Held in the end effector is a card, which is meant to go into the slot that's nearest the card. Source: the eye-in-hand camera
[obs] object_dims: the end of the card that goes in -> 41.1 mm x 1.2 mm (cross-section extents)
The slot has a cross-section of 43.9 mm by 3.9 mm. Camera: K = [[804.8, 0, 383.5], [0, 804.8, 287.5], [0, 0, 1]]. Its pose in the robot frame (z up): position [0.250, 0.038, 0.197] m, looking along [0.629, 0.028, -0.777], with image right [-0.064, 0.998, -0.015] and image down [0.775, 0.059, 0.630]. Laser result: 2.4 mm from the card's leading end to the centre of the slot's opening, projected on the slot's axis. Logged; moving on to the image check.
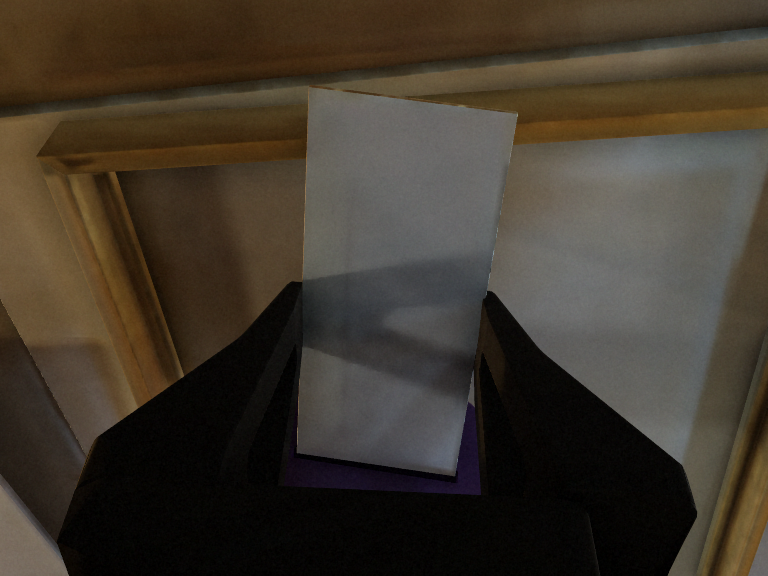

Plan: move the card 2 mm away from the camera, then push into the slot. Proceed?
No. Tilt the card's back end 8° towards the camera, pivoting on its leading end. Then make that move, and guide it straight in.
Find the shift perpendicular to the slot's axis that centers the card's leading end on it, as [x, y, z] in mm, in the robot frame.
[0.0, -0.1, -1.9]
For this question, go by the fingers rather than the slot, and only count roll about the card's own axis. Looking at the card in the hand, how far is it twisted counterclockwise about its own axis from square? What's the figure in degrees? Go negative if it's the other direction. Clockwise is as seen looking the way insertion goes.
-7
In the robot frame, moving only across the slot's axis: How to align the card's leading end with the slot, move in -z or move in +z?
-z
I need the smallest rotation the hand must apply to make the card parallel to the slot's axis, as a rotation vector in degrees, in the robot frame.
[0, 8, 1]
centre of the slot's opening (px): (374, 464)
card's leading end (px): (375, 464)
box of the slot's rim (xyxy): [289, 445, 458, 483]
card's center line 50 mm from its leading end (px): (392, 298)
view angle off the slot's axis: 39°
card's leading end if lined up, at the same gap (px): (374, 458)
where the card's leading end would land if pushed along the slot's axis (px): (374, 470)
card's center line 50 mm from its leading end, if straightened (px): (388, 317)
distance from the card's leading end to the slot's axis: 2 mm
